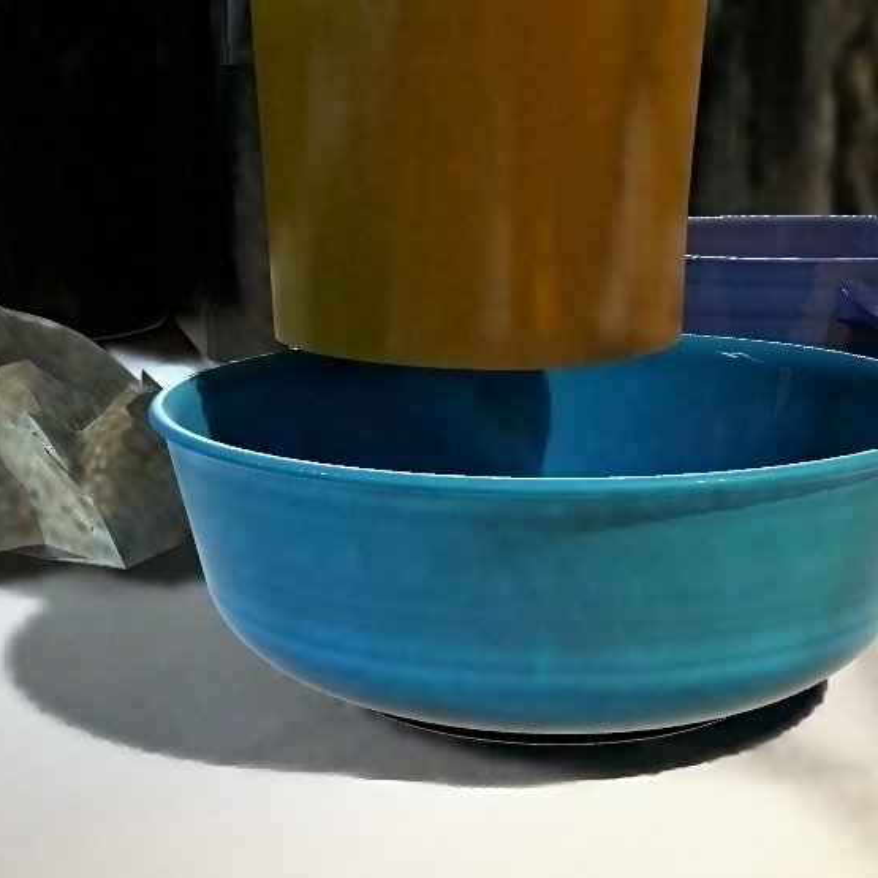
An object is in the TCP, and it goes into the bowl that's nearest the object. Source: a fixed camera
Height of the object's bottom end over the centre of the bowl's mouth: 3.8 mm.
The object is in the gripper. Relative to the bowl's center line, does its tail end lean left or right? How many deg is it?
0°

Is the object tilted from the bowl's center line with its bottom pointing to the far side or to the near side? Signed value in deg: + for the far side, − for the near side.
-2

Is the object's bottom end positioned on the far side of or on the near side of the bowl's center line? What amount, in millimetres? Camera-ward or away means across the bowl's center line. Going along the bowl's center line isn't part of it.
21.9 mm to the far side

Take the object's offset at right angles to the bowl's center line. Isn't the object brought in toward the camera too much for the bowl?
No

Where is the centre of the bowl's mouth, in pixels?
(549, 389)

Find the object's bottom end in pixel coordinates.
(476, 341)

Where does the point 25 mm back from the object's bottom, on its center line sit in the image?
(476, 182)

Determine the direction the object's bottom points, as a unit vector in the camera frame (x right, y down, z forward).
[0.01, 0.98, 0.22]

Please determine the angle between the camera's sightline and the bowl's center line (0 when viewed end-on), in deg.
80

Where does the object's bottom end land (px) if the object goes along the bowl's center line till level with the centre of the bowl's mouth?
(477, 365)

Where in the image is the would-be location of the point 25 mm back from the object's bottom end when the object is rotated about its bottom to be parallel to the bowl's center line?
(476, 182)
